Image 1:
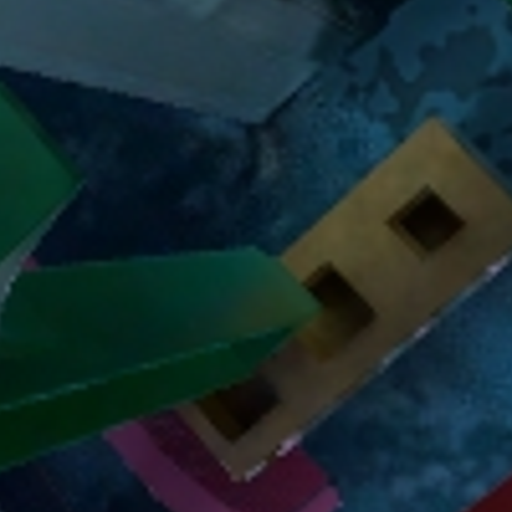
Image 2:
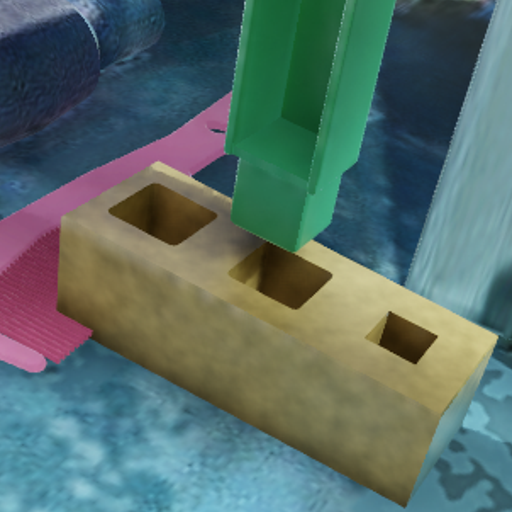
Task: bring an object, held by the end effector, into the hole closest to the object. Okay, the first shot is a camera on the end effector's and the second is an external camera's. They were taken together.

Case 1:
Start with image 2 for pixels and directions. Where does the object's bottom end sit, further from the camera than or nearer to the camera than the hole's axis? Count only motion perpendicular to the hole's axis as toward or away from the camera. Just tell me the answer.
Further
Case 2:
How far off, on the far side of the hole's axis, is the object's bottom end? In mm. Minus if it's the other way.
9.9
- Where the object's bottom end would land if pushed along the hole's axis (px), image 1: [281, 304]
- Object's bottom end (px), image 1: [274, 305]
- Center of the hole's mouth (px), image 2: [281, 274]
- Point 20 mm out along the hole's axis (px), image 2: [299, 197]
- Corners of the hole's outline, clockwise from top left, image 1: [272, 309], [327, 258], [379, 315], [322, 365]
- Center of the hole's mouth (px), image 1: [325, 312]
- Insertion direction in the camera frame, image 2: [-0.31, 0.72, 0.62]
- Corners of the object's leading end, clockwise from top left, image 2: [226, 223], [267, 193], [332, 225], [294, 257]
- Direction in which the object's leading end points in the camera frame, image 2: [-0.29, 0.72, 0.63]
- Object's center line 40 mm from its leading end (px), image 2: [313, 55]
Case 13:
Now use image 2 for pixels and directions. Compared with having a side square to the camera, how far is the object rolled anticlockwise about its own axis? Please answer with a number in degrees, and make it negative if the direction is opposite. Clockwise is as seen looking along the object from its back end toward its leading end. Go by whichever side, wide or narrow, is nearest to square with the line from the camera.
-25
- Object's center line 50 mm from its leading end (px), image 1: [201, 322]
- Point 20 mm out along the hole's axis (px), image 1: [302, 317]
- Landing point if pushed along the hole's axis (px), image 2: [275, 245]
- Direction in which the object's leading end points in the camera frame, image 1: [0.48, -0.07, 0.87]
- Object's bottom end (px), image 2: [280, 224]
